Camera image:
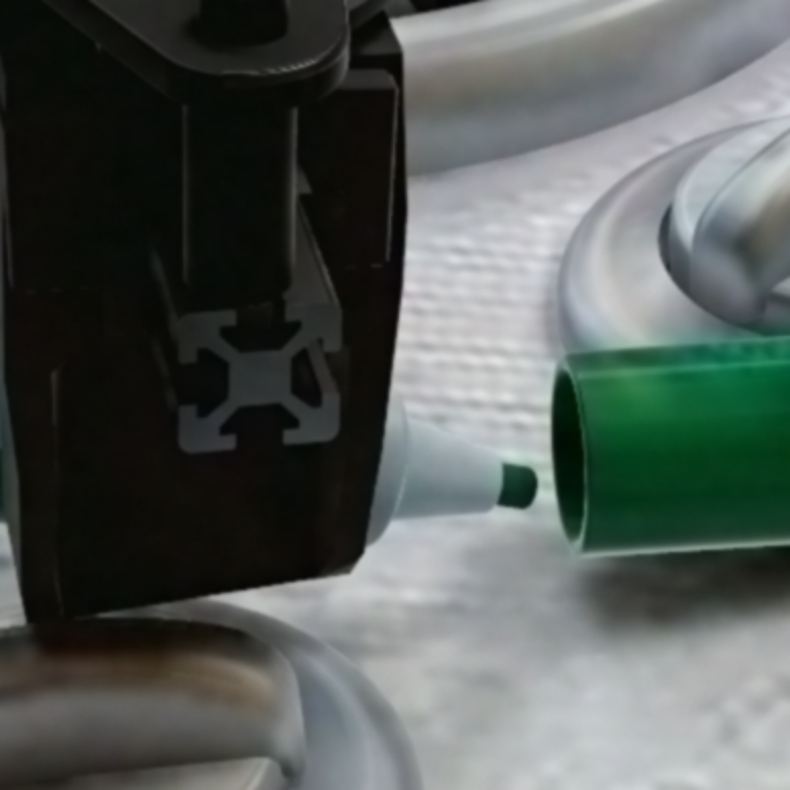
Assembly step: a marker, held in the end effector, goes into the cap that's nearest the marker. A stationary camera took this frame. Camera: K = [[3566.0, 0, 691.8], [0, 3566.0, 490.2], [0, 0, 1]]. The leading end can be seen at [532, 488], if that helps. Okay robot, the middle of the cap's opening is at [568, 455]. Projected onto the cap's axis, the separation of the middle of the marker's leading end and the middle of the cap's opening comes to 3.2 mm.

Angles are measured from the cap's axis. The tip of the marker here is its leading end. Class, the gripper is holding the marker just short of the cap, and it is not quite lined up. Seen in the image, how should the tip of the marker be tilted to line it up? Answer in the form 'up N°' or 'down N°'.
up 12°

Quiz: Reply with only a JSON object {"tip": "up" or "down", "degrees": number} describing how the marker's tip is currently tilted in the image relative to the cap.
{"tip": "down", "degrees": 12}

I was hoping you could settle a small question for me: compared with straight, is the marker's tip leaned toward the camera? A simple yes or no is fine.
No
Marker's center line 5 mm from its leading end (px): [476, 480]
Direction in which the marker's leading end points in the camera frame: [0.90, 0.14, 0.42]
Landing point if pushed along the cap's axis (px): [570, 486]
